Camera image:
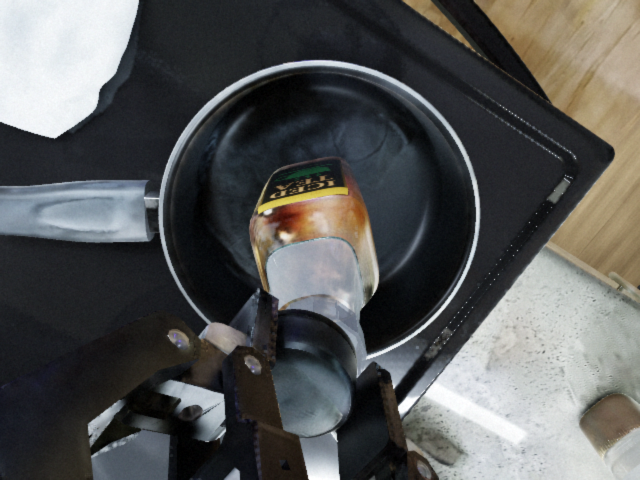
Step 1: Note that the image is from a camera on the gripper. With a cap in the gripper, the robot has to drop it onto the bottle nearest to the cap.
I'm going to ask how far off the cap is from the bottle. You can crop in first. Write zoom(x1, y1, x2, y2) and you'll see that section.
zoom(210, 230, 450, 470)
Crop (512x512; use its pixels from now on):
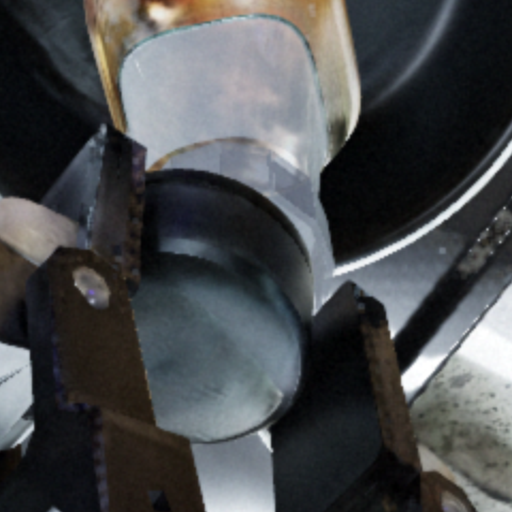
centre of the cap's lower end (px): [195, 268]
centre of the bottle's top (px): [230, 275]
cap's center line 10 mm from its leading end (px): [187, 311]
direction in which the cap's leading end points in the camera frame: [0.08, -0.44, 0.89]
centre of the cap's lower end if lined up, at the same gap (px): [230, 293]
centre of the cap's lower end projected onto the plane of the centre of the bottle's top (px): [196, 251]
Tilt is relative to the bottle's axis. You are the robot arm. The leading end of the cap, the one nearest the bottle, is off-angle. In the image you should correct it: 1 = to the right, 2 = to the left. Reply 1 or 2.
2
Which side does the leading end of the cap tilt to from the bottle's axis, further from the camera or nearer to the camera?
nearer
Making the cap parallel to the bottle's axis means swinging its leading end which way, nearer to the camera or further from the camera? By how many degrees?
6 degrees further
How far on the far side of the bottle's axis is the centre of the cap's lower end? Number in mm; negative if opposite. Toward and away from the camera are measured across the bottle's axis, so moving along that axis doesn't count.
-4.5
